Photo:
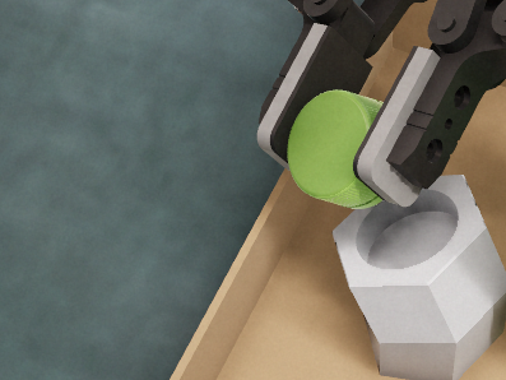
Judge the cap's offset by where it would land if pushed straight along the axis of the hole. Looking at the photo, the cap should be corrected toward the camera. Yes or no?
No
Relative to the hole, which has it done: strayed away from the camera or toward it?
toward
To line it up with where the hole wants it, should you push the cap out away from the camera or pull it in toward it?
Push out
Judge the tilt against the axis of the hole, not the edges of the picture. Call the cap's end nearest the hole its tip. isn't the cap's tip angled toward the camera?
no
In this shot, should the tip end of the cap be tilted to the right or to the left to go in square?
It should be tilted to the left.
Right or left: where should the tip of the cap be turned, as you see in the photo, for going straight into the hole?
left
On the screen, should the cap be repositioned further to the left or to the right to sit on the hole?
It should be repositioned further to the right.
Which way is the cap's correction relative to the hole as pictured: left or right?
Right
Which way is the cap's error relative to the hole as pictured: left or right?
Left
